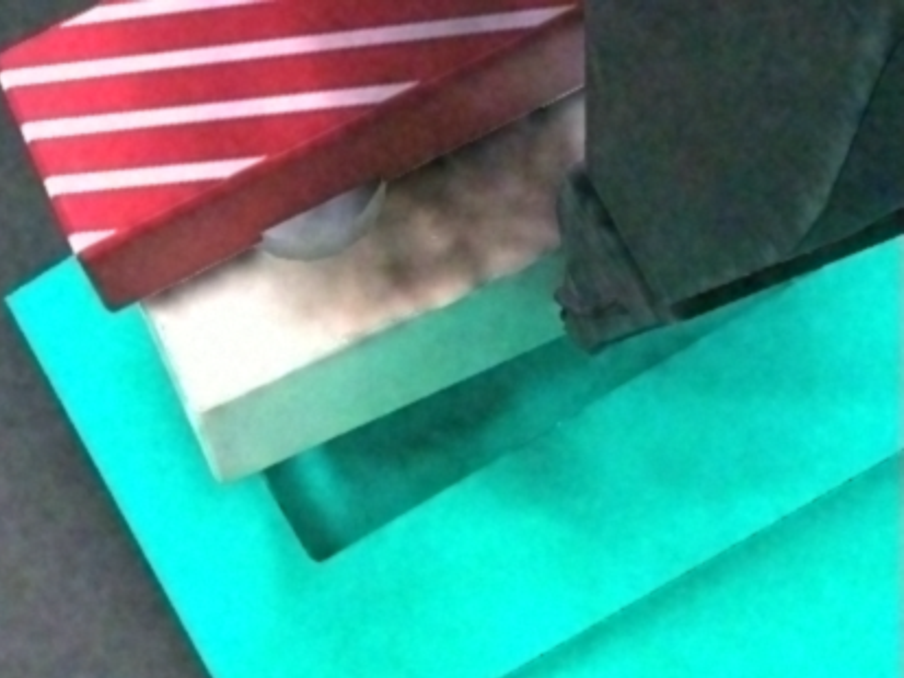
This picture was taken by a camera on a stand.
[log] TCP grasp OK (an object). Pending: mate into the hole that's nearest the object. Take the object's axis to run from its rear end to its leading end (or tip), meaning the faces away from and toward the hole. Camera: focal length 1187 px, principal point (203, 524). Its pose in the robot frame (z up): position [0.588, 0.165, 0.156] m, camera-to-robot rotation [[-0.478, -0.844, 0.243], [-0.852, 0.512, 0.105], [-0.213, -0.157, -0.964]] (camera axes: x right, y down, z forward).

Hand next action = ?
Swing the object's rear end 7° toward the viewer, pivoting on its leading end. Twist it 6° anticlockwise, as seen from its rear end. Shift the object 4.3 mm to the right and 0.9 mm toward the viewer. Then push it straight in.
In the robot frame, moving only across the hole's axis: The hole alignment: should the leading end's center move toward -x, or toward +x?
-x
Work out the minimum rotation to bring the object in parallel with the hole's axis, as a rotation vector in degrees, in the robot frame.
[-4, -6, 0]
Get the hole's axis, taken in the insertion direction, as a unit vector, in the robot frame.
[0.00, 0.00, -1.00]
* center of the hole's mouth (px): (508, 260)
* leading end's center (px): (469, 209)
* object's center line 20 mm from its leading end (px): (472, 89)
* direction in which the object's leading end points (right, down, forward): [0.20, 0.28, 0.94]
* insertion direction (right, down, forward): [0.21, 0.16, 0.96]
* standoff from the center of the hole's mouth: 12.0 mm
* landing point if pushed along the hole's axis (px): (469, 253)
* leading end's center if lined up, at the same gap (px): (512, 216)
